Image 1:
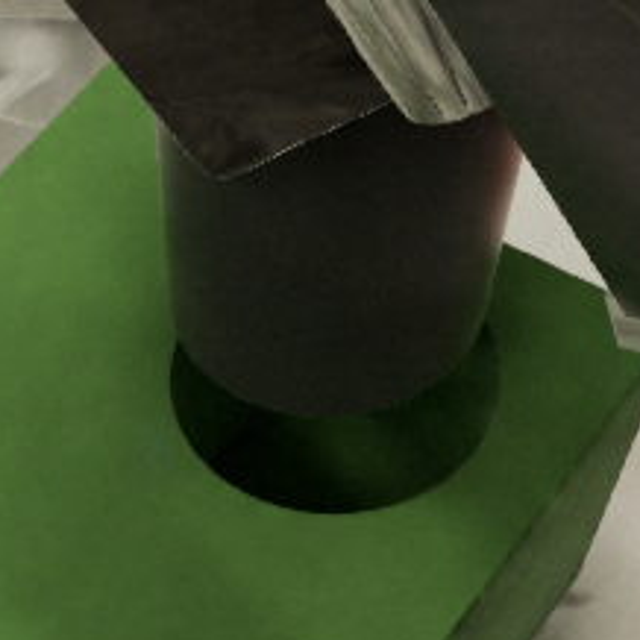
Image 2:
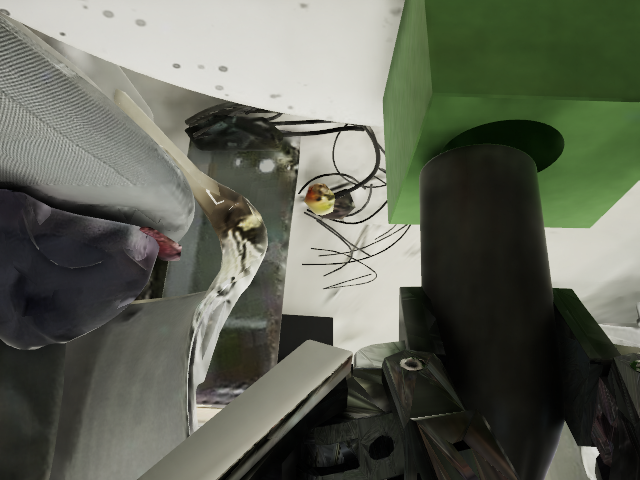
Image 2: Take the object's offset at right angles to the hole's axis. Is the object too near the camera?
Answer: No

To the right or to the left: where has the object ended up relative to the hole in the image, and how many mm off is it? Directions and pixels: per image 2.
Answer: To the left, 6.9 mm

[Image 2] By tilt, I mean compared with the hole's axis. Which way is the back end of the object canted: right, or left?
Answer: It's canted left.
